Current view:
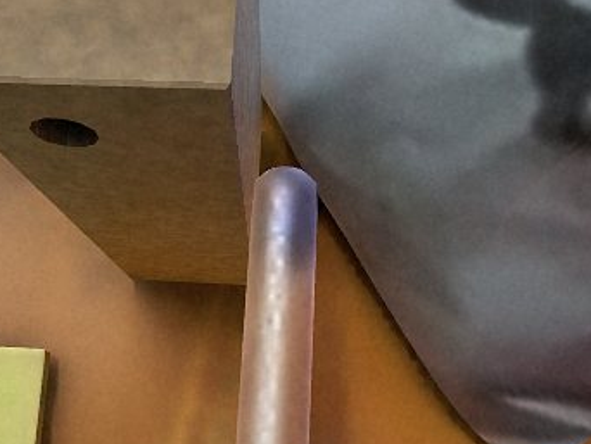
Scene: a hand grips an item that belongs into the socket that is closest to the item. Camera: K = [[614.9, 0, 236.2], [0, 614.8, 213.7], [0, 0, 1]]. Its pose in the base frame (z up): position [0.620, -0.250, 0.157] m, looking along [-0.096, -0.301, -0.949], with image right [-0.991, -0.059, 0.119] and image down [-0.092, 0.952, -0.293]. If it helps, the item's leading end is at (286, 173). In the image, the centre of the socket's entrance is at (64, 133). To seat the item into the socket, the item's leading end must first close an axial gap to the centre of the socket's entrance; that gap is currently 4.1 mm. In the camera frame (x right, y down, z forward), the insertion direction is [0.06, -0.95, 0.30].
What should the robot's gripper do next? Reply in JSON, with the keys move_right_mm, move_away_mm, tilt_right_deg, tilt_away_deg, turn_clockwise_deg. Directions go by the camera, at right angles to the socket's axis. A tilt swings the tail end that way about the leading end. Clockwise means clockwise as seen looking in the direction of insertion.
{"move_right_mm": -25.8, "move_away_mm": 4.9, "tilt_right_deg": 1, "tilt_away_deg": -1, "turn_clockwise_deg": 0}
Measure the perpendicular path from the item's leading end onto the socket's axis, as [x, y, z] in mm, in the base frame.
[25.9, 0.0, -4.5]
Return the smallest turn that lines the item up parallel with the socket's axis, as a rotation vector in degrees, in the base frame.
[1, 0, 1]
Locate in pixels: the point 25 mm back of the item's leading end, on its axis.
(274, 403)
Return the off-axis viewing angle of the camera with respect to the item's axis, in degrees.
69 deg
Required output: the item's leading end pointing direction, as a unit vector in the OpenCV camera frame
[0.07, -0.95, 0.29]
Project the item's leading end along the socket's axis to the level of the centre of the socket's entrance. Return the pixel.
(287, 140)
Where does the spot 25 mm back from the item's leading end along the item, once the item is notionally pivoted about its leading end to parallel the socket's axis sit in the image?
(277, 403)
